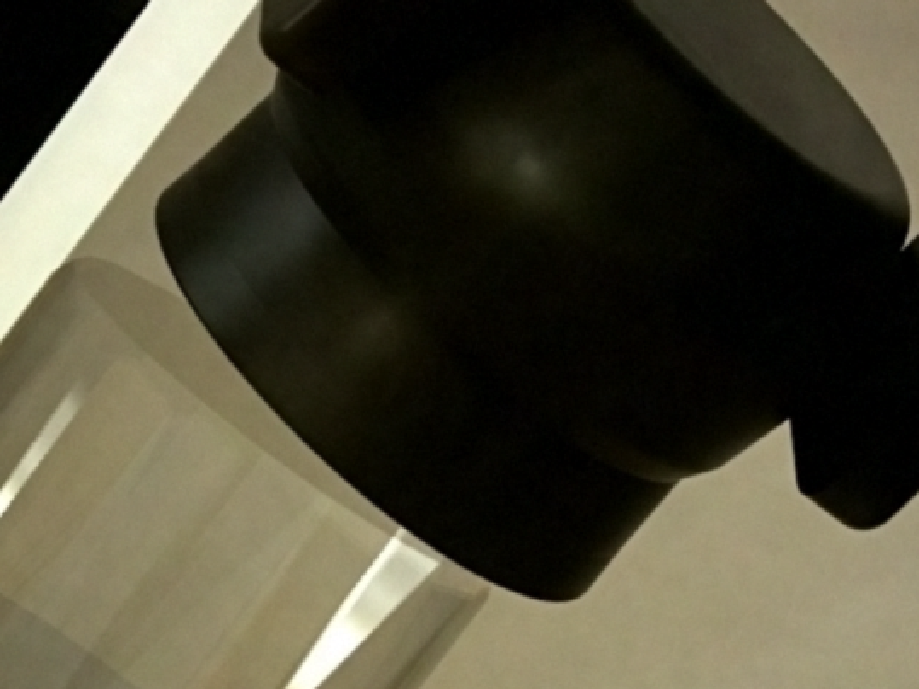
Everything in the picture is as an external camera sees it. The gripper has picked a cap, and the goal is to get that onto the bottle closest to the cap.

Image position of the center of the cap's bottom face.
[374, 393]
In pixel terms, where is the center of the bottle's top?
[286, 414]
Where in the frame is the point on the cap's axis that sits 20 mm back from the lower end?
[537, 223]
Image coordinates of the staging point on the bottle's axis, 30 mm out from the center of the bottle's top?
[507, 123]
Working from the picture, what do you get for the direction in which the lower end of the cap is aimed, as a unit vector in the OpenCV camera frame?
[-0.68, 0.68, 0.26]
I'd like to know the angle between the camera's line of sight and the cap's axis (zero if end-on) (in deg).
73.7
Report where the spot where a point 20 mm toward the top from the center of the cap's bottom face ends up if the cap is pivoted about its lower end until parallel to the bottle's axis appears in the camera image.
[521, 201]
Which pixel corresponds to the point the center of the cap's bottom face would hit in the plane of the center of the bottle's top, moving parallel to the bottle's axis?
[335, 445]
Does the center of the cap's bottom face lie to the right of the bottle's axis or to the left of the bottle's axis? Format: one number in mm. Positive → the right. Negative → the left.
4.7
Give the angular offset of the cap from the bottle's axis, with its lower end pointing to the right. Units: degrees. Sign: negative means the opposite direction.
-6.1
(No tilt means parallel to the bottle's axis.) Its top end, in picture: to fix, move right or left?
left
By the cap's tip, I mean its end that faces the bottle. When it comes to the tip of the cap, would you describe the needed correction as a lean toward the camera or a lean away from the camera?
Toward
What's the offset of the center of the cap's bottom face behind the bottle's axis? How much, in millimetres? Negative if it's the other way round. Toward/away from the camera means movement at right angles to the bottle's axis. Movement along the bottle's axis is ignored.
2.8
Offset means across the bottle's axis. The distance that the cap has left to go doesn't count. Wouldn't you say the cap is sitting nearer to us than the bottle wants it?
No
